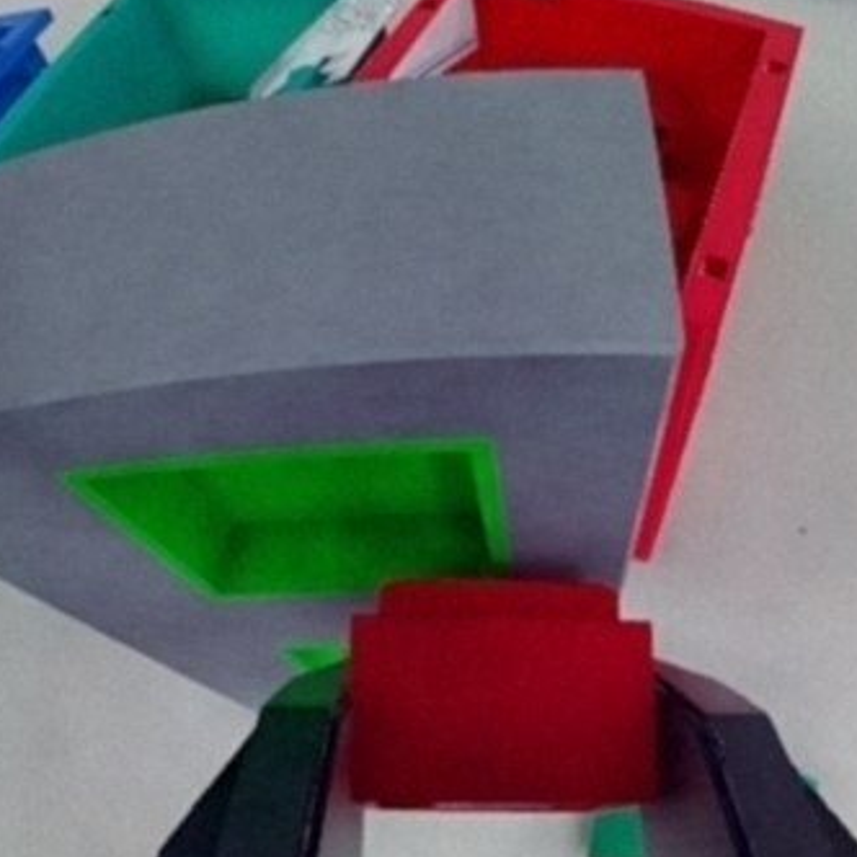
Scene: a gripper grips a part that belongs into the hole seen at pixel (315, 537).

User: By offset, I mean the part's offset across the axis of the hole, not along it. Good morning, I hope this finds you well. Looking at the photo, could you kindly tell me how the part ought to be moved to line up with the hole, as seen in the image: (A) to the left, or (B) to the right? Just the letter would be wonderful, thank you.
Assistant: A
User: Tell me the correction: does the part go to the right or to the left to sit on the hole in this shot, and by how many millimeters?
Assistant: To the left, 20.4 millimeters
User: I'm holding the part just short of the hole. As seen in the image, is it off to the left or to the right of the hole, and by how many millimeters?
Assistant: To the right, 20.4 mm
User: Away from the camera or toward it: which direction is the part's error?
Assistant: Away from the camera.
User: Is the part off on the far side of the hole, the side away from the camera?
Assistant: Yes
